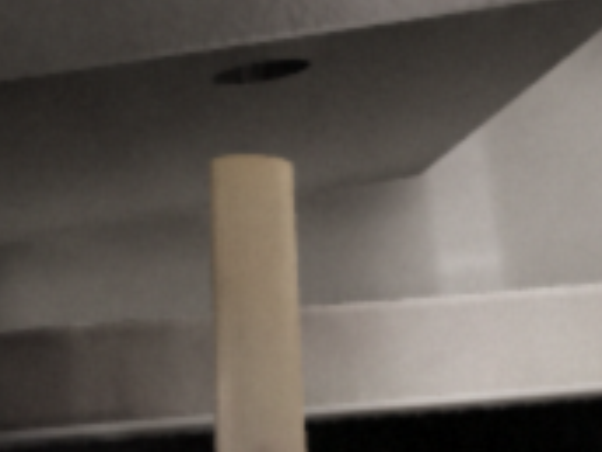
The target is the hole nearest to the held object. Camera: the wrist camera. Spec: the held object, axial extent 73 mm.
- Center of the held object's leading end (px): (250, 164)
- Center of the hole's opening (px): (261, 72)
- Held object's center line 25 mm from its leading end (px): (259, 418)
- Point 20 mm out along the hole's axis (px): (300, 260)
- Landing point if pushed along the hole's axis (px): (230, 67)
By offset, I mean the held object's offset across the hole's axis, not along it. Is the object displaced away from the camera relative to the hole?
No
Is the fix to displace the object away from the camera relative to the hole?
Yes
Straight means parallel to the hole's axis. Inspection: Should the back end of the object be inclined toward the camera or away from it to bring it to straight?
The back end should be inclined 10° away from the camera.
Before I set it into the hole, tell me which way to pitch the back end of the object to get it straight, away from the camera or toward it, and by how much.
Away from the camera by 10°
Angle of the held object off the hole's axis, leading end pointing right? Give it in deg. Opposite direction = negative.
9
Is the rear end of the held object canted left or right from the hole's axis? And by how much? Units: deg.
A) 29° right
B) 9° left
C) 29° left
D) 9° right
B
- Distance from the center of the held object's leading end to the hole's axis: 4.9 mm
